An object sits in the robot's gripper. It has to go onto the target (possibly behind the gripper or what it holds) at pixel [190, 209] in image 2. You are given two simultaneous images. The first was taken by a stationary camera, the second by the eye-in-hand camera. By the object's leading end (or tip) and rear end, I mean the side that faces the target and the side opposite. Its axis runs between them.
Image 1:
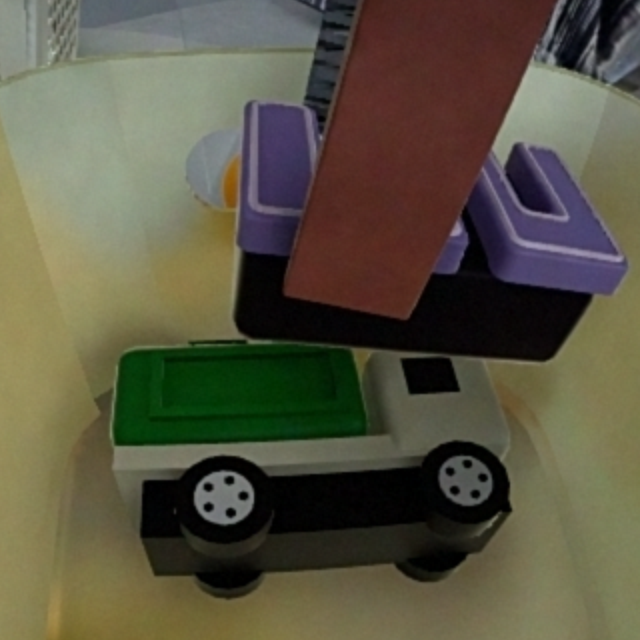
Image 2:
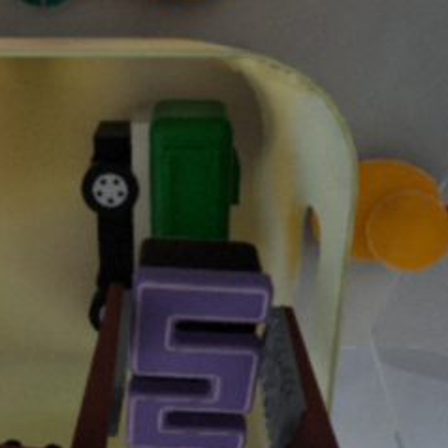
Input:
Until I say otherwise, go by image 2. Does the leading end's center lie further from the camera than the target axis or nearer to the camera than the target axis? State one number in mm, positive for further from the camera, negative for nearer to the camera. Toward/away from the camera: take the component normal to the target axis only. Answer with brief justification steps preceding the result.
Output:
Image 2: leading end at (190, 316), target at (190, 209)
Image 1: leading end at (391, 291), target at (247, 378)
Let g be the gap along the axis, d the offset away from image 2's camera, and s the offset to the right in image 2
s ≈ -1.7 mm
In image 2 it looks 36.5 mm out along the axis: 0.36 g + 0.93 d + 0.01 s = 36.5
In image 1 it looks 17.4 mm out along the axis: 0.62 g + 0.09 d + 0.78 s = 17.4
Solving: g = 26.0 mm, d = 29.2 mm
Answer: 29.2
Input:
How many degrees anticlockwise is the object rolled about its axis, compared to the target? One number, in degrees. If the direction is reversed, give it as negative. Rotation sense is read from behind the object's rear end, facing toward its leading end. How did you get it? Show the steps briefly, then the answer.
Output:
Across its leading end, its midline runs from (137, 314) to (242, 319)
Matched to the target, that would run from (137, 316) to (243, 316)
So it's rolled about 4° clockwise
Answer: -4
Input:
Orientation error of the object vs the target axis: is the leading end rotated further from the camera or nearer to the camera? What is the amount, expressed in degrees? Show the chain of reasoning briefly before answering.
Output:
If it were straight, the object would be seen about 30° from end-on
It's seen about 37° from end-on
Its rear end leans 37 - 30 = 7° further from the camera, so its leading end points nearer to the camera
Answer: nearer, 7°
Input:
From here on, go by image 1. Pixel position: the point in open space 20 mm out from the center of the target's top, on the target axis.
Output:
(247, 318)
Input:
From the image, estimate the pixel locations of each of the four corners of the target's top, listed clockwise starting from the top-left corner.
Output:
(151, 348), (338, 341), (351, 409), (147, 417)
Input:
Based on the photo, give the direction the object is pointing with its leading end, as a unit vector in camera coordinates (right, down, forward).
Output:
[-0.10, 0.70, 0.71]
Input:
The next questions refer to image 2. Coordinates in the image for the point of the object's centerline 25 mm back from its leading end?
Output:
(193, 364)
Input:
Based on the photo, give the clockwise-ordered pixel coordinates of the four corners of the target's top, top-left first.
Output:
(162, 148), (220, 148), (215, 266), (162, 265)
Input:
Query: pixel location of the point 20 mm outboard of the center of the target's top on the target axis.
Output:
(191, 230)
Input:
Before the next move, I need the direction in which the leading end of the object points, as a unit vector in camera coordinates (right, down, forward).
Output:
[-0.02, -0.52, 0.85]
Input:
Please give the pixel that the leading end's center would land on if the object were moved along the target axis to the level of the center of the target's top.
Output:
(189, 281)
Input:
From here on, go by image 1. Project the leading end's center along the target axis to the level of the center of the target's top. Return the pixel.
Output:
(372, 372)
